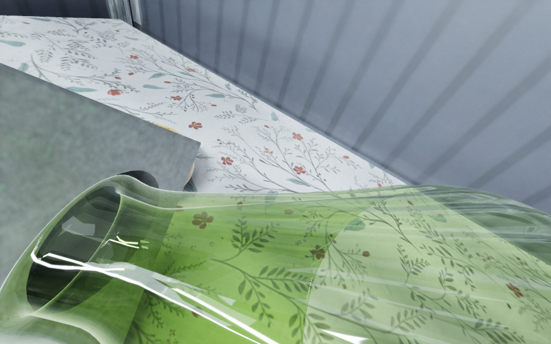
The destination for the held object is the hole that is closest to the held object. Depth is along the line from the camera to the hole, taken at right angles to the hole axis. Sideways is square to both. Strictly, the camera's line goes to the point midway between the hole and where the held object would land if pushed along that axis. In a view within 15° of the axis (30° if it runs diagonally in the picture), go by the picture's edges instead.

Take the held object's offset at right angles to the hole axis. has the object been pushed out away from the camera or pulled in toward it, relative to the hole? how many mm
pulled in toward the camera, 22.5 mm
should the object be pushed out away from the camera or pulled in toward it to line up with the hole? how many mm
pushed out away from the camera, 22.5 mm
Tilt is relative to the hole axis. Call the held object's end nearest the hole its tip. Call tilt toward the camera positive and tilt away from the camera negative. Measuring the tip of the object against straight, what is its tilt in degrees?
+14°
